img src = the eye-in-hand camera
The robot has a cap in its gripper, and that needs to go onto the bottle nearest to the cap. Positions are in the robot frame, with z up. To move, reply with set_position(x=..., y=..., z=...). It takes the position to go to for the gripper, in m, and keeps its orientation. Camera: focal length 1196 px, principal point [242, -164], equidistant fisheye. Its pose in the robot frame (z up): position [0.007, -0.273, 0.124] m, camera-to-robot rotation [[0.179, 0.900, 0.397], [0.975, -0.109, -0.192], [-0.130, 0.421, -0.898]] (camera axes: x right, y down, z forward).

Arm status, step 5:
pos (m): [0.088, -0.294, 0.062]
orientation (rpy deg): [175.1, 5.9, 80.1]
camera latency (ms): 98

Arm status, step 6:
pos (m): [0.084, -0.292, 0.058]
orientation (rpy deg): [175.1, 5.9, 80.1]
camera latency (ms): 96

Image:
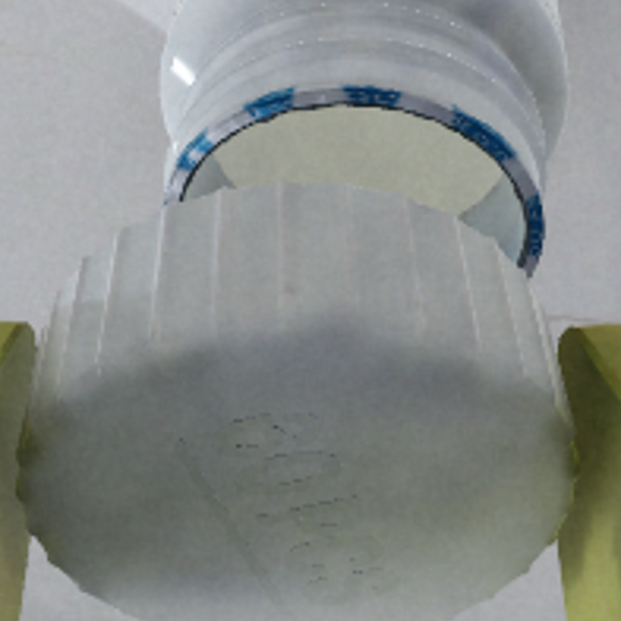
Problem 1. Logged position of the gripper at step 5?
[0.088, -0.294, 0.062]
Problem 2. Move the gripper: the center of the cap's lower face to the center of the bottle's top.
set_position(x=0.084, y=-0.288, z=0.042)
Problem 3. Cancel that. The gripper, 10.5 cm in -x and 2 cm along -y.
set_position(x=-0.021, y=-0.312, z=0.058)
